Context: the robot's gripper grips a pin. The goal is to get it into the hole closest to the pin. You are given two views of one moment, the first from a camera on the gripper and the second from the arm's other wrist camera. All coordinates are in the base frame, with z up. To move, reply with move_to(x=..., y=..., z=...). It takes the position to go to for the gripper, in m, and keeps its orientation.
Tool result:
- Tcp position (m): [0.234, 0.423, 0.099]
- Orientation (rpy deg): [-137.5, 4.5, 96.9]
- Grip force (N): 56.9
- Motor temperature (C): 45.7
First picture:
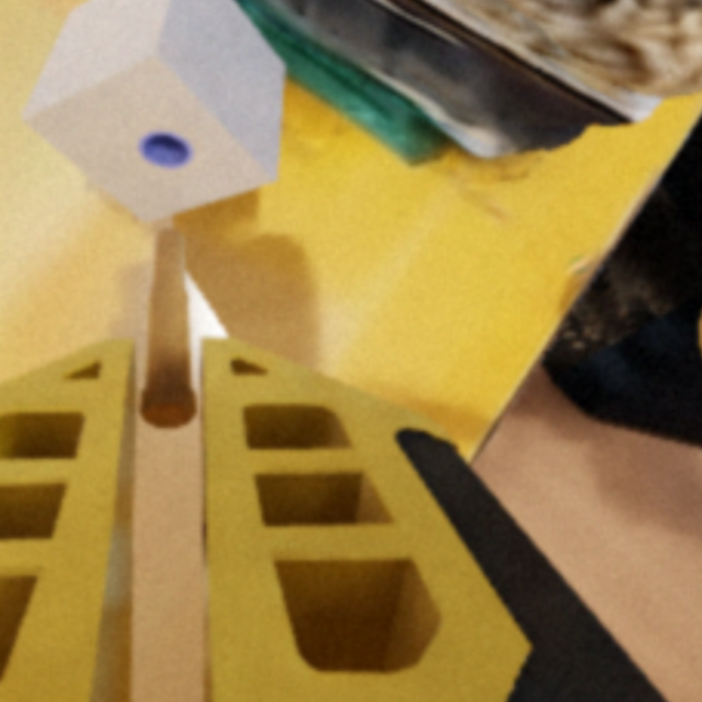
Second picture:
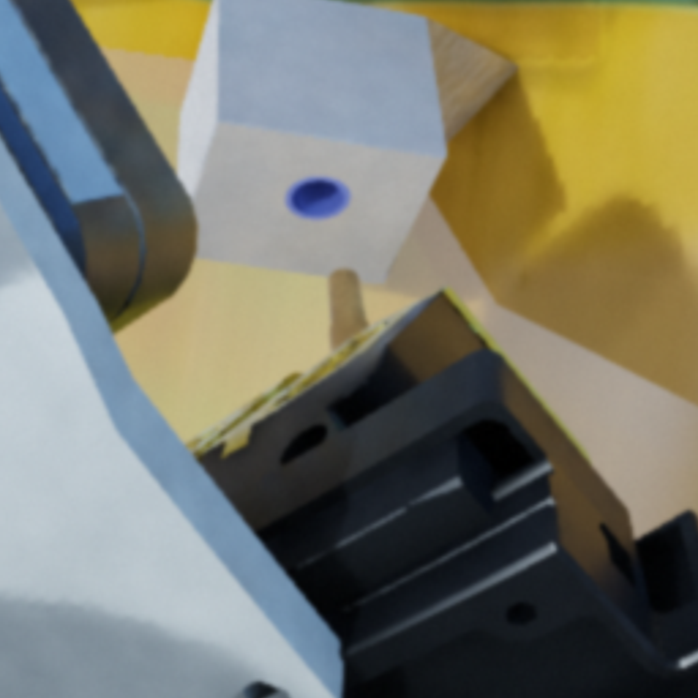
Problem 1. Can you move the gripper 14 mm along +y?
move_to(x=0.234, y=0.437, z=0.099)
